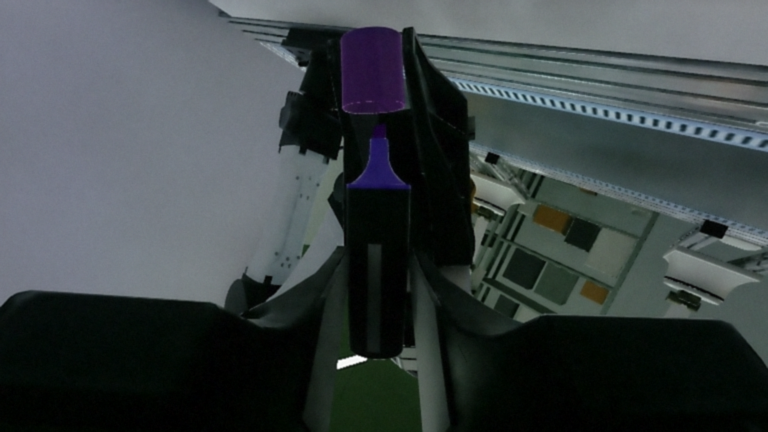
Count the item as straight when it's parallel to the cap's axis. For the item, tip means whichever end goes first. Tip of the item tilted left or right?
Right

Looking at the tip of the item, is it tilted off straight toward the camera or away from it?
Toward

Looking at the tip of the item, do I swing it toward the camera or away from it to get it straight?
Away

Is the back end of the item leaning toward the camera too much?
No

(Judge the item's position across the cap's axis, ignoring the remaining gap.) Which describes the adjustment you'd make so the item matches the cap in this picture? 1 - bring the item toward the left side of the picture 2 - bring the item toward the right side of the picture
1
